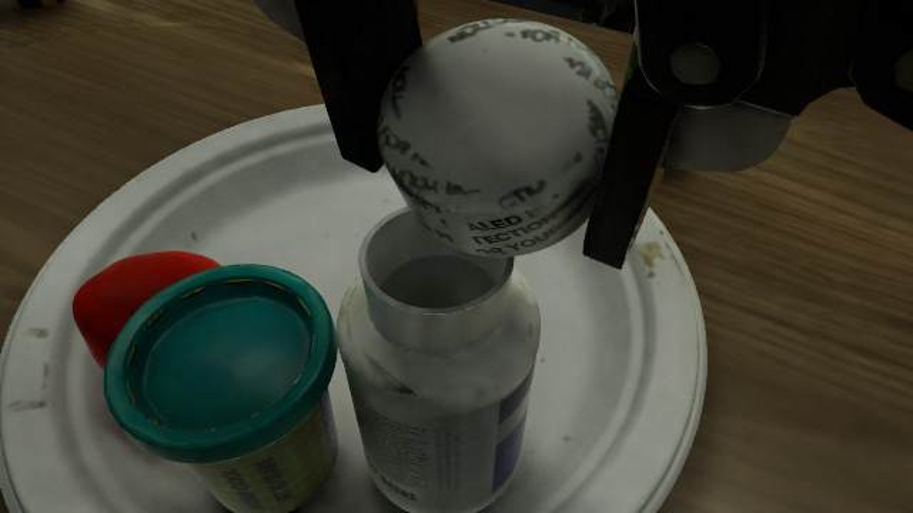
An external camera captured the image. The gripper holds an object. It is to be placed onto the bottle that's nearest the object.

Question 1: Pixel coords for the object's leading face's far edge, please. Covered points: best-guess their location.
[498, 82]
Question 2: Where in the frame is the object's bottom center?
[503, 165]
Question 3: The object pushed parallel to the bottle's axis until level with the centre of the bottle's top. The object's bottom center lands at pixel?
[499, 231]
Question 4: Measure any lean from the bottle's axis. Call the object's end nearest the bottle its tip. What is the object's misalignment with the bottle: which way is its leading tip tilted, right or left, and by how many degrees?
Right, 8 degrees
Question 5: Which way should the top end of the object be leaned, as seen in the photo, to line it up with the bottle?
Right
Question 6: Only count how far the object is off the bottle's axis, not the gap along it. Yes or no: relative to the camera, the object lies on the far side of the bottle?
Yes
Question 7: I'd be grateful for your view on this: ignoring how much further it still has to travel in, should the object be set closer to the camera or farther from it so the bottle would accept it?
closer
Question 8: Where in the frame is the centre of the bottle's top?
[436, 252]
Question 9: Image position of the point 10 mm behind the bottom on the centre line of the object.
[499, 134]
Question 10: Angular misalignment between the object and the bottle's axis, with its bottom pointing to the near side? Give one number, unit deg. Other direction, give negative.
-20
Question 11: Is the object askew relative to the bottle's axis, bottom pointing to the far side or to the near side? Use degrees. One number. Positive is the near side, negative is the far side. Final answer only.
-20
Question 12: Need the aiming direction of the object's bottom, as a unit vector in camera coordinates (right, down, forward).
[0.14, 0.39, 0.91]
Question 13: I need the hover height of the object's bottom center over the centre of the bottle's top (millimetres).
17.1
